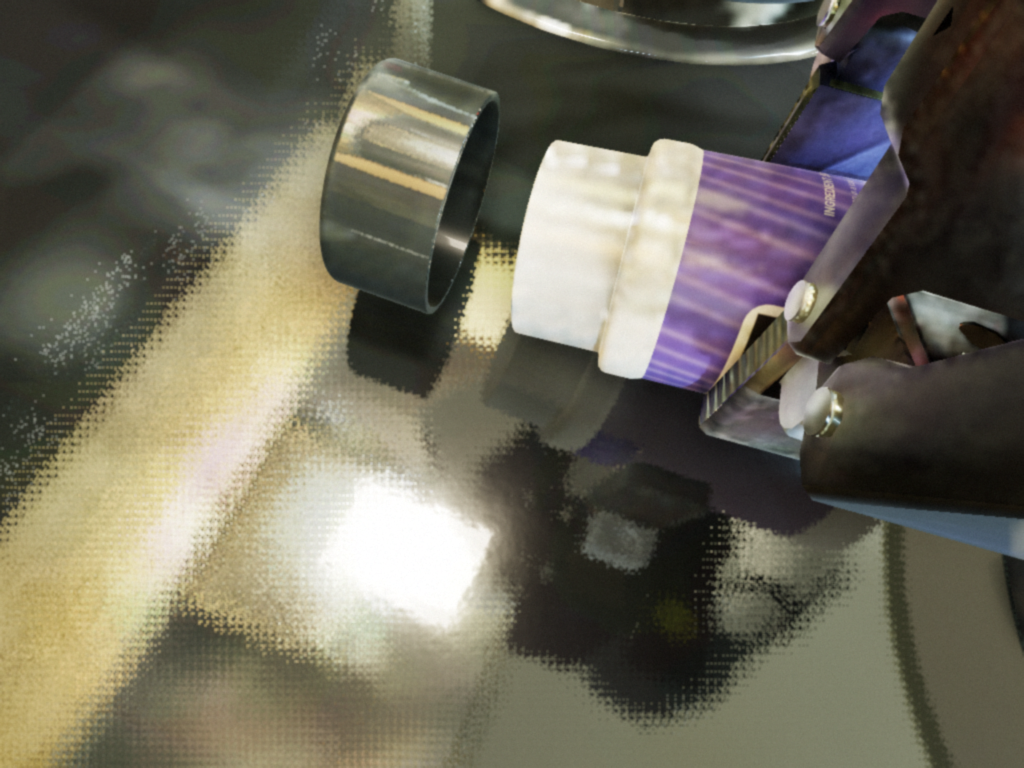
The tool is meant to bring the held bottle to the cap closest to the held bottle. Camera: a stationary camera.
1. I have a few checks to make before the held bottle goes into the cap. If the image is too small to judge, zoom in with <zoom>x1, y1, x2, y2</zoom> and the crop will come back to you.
<zoom>400, 0, 910, 510</zoom>
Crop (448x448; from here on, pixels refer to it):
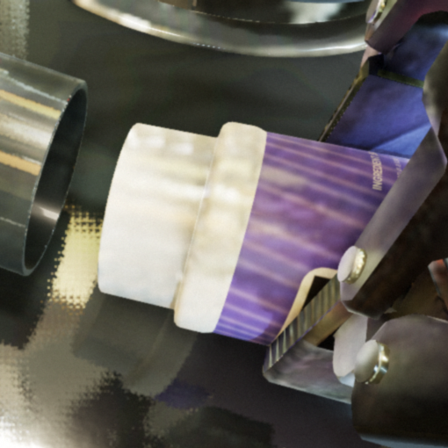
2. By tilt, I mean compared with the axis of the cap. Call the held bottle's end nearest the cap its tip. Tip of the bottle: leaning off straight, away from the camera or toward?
Away
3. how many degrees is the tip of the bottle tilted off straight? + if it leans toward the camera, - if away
-7°
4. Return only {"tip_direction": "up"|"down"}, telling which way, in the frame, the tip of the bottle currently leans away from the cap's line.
{"tip_direction": "down"}
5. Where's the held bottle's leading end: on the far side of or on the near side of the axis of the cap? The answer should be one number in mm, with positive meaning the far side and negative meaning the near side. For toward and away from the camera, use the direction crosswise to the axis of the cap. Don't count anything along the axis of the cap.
1
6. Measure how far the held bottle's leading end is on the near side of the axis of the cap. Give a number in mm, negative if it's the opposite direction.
-1
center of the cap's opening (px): (56, 183)
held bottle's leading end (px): (119, 210)
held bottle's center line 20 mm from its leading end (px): (205, 229)
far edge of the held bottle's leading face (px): (130, 213)
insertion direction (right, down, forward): [-0.94, -0.33, 0.00]
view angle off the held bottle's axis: 81°
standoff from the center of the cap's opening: 16 mm
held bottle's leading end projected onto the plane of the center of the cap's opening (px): (55, 188)
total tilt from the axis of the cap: 10°
